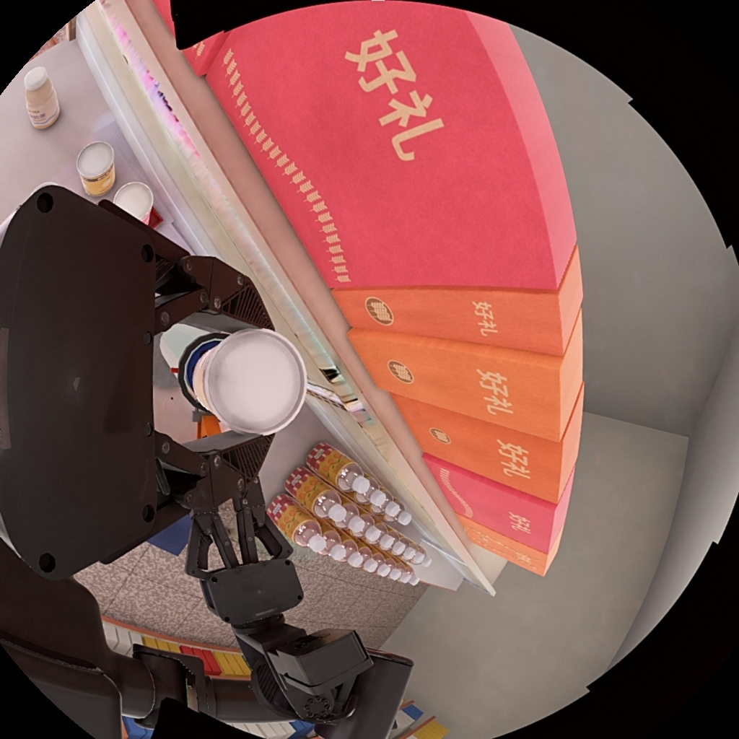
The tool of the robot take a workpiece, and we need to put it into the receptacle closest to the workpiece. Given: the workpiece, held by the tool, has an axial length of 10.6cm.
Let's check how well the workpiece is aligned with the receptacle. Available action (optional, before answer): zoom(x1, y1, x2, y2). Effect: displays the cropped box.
zoom(150, 310, 340, 500)
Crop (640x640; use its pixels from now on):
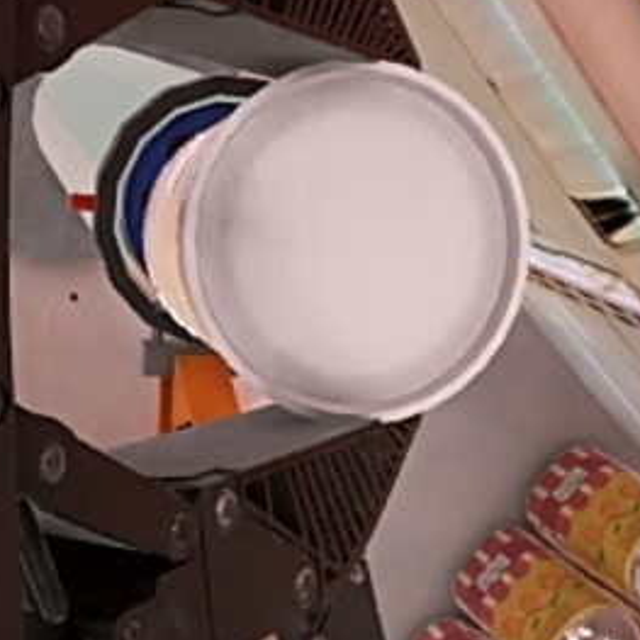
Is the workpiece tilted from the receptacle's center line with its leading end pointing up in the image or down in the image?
Down
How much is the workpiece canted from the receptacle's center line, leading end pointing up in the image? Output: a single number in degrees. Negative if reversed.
-12
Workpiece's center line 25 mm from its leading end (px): (275, 237)
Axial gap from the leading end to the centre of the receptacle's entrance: 30 mm
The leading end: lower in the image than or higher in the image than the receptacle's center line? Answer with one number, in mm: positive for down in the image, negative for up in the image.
1
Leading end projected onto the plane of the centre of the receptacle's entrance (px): (228, 215)
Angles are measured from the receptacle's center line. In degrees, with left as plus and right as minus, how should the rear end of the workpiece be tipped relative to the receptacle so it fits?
-5°
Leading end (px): (257, 236)
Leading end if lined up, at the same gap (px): (255, 234)
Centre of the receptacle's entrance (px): (227, 213)
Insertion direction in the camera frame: [-0.66, -0.17, 0.73]
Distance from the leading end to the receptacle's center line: 1 mm
